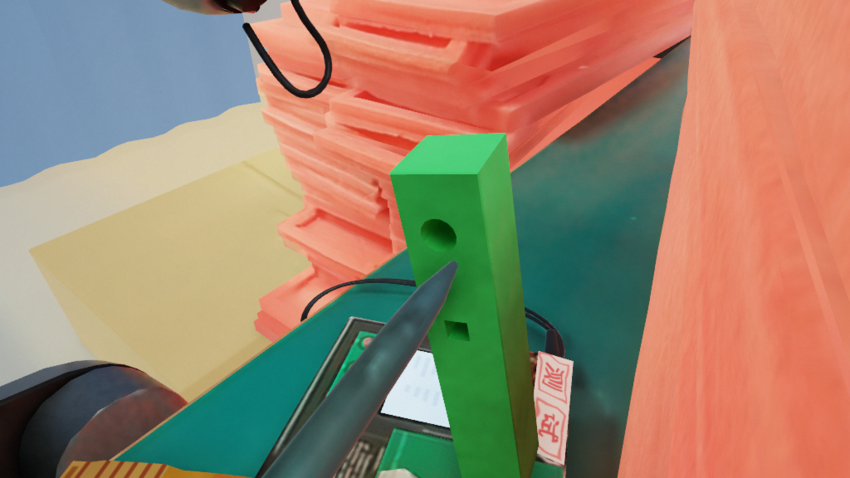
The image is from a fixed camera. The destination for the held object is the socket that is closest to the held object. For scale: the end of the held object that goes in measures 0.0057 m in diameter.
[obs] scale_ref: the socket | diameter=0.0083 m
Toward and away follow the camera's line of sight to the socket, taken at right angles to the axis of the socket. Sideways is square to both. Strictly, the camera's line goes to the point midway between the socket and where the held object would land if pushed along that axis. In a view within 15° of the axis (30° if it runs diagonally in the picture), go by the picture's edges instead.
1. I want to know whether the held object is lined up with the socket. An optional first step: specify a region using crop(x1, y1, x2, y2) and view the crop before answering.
crop(320, 160, 560, 400)
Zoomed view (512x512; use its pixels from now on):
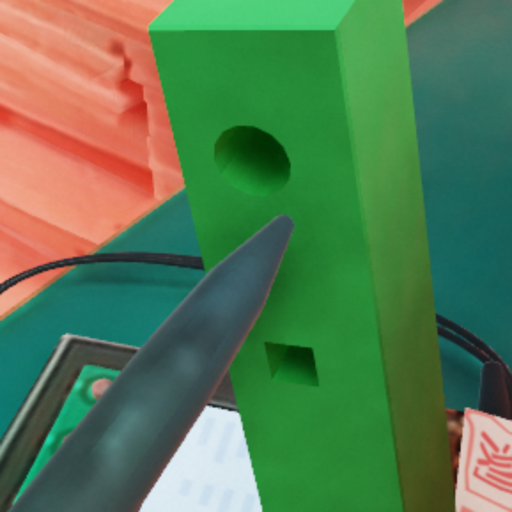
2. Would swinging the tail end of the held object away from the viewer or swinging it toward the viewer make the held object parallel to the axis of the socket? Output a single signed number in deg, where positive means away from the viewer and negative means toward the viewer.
+5
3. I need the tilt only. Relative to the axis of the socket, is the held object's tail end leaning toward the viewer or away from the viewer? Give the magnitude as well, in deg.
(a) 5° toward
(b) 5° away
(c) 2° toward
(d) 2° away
a
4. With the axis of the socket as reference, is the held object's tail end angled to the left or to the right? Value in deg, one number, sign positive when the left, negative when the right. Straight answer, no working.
+3
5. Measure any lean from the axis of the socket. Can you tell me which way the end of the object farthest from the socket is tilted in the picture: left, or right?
Left
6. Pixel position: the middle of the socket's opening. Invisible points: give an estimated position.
[251, 161]
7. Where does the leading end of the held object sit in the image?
[286, 221]
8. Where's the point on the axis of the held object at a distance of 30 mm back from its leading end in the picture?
[138, 423]
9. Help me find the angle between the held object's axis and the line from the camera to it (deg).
36°
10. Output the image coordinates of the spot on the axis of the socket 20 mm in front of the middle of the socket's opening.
[167, 283]
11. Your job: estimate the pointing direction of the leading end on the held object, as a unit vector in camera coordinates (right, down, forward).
[0.40, -0.44, 0.81]
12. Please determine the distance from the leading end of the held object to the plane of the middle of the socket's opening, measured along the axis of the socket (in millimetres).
6.9 mm
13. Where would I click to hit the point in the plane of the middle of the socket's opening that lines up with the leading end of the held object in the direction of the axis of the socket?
[309, 182]
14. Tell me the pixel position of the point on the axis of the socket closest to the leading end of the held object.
[225, 199]
